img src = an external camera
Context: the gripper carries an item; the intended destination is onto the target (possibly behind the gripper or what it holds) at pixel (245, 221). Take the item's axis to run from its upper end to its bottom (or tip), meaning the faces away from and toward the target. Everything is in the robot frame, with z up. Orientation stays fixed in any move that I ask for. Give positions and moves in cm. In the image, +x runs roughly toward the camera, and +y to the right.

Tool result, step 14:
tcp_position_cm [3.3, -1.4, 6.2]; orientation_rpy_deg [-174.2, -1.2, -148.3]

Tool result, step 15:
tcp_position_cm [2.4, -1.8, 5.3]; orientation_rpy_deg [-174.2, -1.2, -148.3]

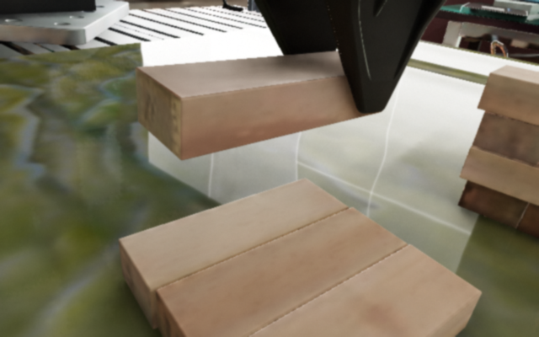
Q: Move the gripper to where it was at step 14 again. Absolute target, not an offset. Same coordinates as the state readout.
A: [3.3, -1.4, 6.2]
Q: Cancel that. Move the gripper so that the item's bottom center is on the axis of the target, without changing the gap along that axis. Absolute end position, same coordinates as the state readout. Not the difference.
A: [3.0, -2.5, 5.3]
